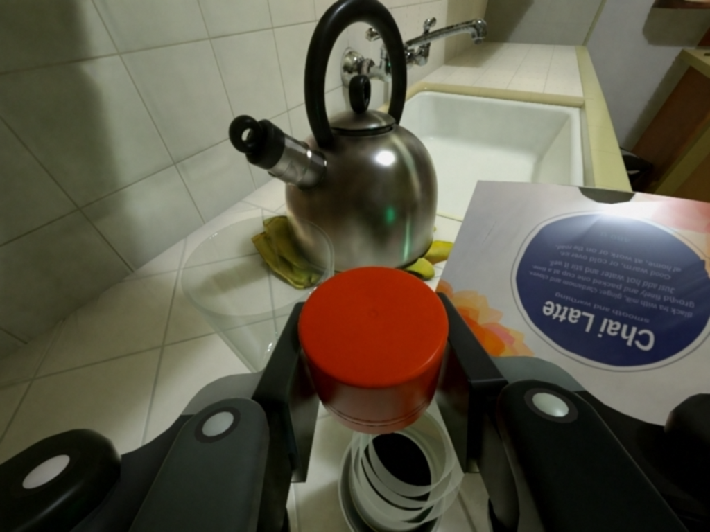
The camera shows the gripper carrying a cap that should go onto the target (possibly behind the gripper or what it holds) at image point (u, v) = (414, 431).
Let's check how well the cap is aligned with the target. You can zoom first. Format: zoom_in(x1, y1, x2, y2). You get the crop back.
zoom_in(220, 222, 530, 532)
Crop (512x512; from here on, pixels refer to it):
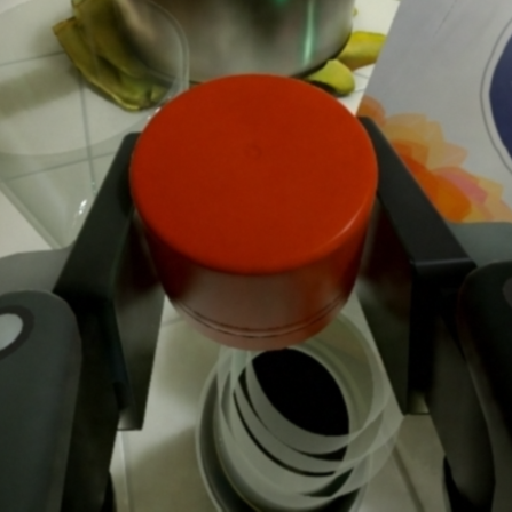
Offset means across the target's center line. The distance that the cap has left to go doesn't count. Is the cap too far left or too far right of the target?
left
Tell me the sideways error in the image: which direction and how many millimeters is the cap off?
Left, 12.9 mm
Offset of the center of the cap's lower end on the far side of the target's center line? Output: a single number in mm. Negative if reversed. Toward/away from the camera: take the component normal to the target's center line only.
9.9
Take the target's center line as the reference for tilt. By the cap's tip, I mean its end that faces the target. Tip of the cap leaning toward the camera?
Yes
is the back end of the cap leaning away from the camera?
yes
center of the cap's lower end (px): (255, 241)
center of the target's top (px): (321, 346)
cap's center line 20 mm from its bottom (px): (251, 163)
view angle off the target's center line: 17 deg
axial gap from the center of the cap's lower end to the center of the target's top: 6.0 mm
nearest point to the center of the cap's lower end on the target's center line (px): (326, 334)
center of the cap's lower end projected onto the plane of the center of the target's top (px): (254, 257)
